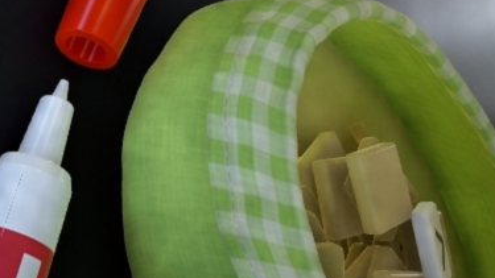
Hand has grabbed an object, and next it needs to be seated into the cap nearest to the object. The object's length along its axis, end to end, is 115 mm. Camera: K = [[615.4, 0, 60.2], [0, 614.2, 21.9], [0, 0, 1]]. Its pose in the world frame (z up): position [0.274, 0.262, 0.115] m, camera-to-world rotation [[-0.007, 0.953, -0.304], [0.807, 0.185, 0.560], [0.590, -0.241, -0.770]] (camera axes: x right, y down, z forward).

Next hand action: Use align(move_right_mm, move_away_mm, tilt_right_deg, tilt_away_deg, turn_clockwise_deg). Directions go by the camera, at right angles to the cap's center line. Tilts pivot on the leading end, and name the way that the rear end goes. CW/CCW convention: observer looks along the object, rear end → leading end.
align(1.6, -1.7, -5, 0, 0)

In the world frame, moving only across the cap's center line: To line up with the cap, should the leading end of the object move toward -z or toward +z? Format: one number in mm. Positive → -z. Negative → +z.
-2.2

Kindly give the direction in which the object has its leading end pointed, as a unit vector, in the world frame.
[-0.93, 0.38, -0.04]

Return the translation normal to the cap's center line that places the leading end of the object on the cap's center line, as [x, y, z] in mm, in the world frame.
[0.3, 0.5, 2.2]

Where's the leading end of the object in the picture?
(64, 81)

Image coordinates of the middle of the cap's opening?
(85, 50)

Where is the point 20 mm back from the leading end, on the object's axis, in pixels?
(39, 158)

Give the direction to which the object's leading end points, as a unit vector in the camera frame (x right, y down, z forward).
[0.29, -0.80, 0.52]

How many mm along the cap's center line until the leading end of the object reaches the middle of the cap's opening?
9.0 mm

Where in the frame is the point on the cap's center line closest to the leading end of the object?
(72, 80)

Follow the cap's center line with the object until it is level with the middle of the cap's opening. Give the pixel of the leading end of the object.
(78, 50)
